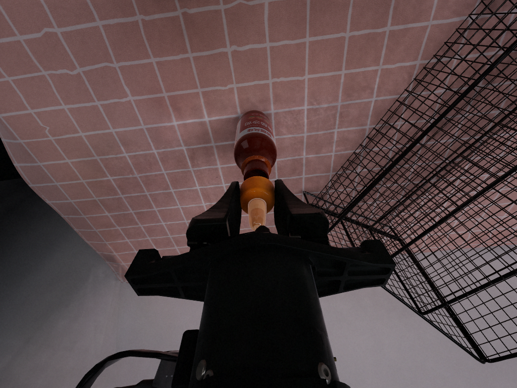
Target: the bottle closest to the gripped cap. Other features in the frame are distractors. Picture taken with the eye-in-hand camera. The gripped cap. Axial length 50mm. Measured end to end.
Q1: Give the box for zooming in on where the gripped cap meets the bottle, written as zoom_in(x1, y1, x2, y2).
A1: zoom_in(210, 150, 320, 260)
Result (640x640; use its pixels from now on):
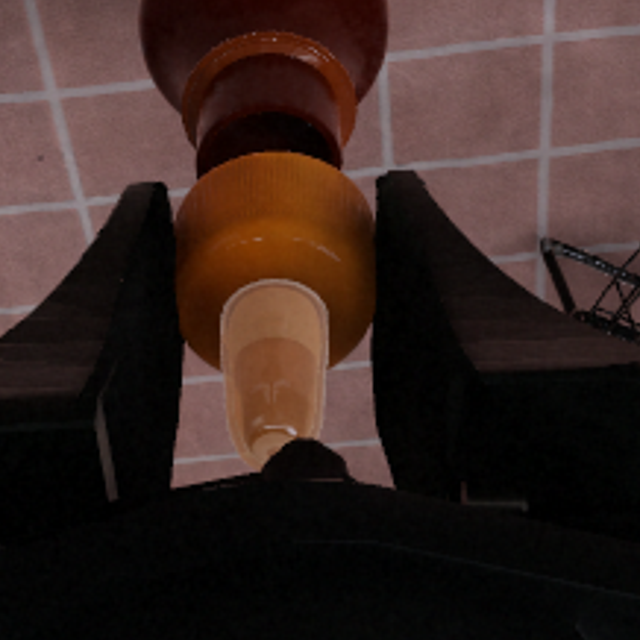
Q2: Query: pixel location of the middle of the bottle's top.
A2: [269, 167]
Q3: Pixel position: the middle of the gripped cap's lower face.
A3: [274, 237]
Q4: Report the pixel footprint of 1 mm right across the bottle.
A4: 6.0
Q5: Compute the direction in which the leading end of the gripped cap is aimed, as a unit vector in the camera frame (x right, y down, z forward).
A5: [-0.03, -0.57, 0.82]
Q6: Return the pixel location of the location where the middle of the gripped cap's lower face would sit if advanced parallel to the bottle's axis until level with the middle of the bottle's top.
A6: [272, 181]
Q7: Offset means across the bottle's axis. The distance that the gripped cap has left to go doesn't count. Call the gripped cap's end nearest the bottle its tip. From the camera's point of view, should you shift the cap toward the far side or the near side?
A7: The near side
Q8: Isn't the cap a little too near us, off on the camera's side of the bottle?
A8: No
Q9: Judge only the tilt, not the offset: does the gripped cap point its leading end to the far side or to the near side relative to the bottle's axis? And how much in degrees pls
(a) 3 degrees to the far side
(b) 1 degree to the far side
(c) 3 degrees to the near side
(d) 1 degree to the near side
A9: a
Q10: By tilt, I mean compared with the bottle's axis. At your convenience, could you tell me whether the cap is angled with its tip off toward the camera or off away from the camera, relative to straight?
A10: Away
